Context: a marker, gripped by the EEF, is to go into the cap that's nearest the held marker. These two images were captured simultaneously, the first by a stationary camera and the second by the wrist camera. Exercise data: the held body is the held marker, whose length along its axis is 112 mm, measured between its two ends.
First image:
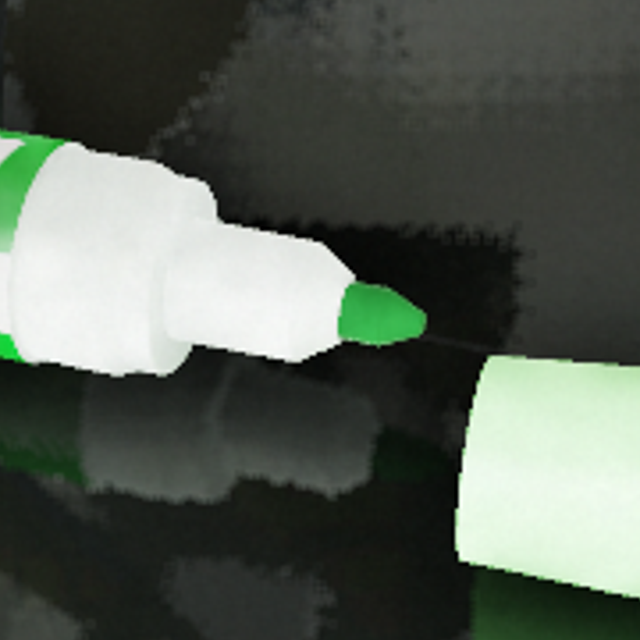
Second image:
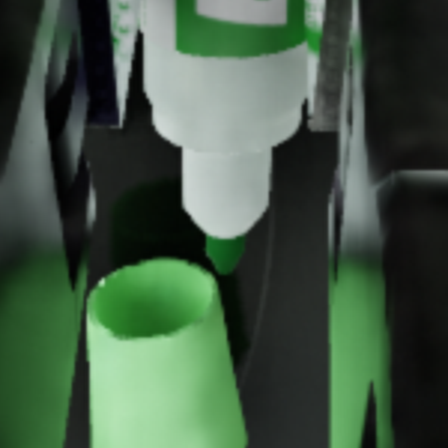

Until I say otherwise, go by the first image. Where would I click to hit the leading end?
[423, 324]
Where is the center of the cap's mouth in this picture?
[476, 458]
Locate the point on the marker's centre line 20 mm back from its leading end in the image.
[173, 276]
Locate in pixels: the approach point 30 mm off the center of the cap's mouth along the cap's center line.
[91, 403]
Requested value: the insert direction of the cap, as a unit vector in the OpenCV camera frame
[0.93, 0.14, -0.33]
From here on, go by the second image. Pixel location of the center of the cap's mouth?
[152, 297]
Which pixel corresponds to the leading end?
[225, 270]
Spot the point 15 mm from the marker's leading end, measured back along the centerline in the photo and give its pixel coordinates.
[226, 152]
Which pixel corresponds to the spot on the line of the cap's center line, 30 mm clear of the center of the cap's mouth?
[126, 63]
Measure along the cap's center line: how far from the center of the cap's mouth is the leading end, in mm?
5.4 mm
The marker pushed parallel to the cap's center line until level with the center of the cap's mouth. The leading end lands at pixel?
[228, 310]
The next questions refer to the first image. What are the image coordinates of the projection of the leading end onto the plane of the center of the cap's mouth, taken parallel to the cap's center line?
[496, 333]
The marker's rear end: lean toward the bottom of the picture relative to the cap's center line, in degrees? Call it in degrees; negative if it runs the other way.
-4
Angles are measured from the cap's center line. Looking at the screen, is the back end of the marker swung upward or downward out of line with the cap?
upward
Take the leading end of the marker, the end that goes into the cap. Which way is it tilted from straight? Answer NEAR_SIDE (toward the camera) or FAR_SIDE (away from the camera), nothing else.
NEAR_SIDE
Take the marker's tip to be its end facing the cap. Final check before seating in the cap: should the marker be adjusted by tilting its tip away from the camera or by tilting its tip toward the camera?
It should be adjusted by tilting its tip 2° away from the camera.
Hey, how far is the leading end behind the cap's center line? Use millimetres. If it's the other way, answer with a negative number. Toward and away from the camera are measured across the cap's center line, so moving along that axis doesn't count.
1.1
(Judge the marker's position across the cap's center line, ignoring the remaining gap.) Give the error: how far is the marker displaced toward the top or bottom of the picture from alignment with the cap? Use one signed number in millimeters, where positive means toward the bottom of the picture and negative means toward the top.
-9.3 mm
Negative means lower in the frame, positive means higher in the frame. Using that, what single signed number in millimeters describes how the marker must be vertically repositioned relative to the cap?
-9.3 mm
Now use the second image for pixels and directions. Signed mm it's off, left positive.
-8.3 mm
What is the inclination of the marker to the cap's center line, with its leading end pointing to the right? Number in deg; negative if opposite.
-5
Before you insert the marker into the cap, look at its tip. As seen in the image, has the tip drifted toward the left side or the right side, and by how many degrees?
The left side, 5 degrees
